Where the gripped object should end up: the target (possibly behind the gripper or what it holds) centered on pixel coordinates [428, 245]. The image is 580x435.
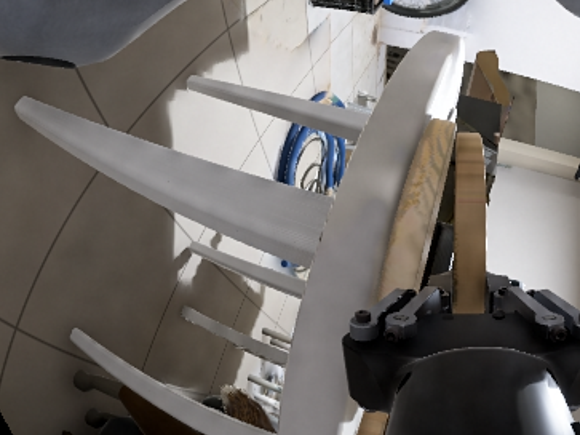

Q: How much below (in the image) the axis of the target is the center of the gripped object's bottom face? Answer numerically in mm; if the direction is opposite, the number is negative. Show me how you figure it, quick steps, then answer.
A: Leading end at [454, 253], target at [428, 245]
Gap along the axis ≈ 22.8 mm
Pushed straight on, it lands at [428, 247]
Its miss has a component of 1.8 px down in the image
Scale that way ≈ 1.18 px/mm
Offset = 1.8 / 1.18 = 1.5 mm
Answer: +1.5
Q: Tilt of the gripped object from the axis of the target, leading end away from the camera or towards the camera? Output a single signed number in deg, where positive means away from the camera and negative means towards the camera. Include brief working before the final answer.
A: If it were straight, the gripped object would be seen about 93° from end-on
It's seen about 90° from end-on
Its tail end leans 93 - 90 = 3° towards the camera, so its leading end points away from the camera
Answer: +3
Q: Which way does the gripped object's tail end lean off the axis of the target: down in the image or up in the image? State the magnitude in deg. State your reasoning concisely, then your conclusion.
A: Leading end at [454, 253]
10 mm back along its center line: [465, 253]
If it were straight, that would be at [465, 255]
The difference has a component of 2.4 px up in the image
At about 1.16 px/mm, that's 2.4 / 1.16 = 2.1 mm
Its tail end leans asin(2.1 / 10) = 12° that way, so its leading end points down in the image
Answer: Up, 12°
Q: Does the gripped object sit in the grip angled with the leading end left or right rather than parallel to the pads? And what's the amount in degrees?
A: Left, 90°
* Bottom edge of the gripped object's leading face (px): [451, 367]
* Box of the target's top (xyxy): [398, 124, 457, 366]
